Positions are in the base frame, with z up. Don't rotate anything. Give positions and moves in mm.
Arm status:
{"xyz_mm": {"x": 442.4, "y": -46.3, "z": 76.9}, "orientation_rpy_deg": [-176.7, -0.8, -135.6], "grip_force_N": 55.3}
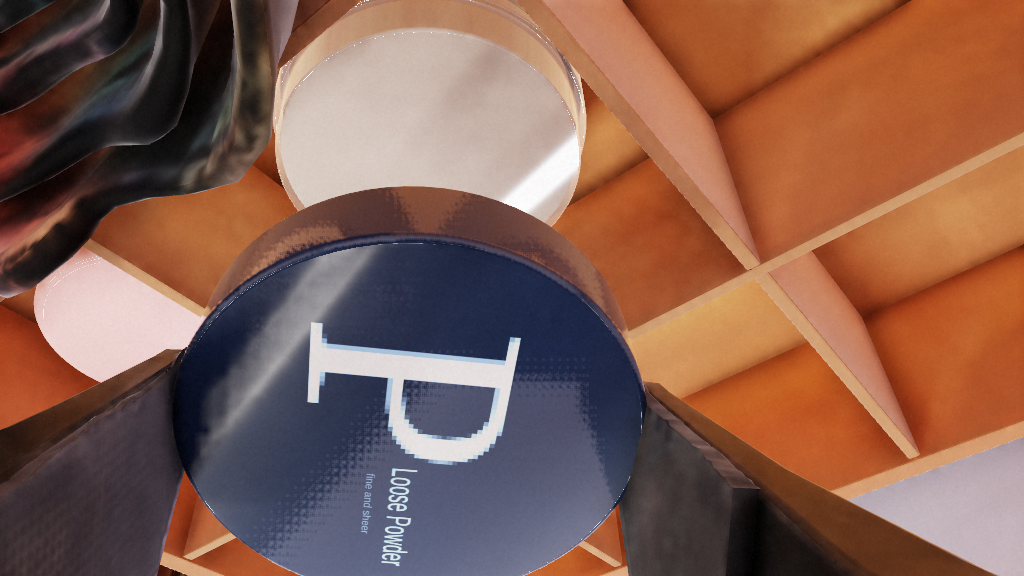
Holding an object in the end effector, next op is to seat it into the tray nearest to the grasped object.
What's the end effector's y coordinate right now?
-46.3 mm

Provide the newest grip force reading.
55.3 N

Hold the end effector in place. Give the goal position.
{"x": 442.4, "y": -46.3, "z": 76.9}

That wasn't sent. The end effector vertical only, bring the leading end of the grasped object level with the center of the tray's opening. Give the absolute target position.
{"x": 442.4, "y": -46.3, "z": 49.6}
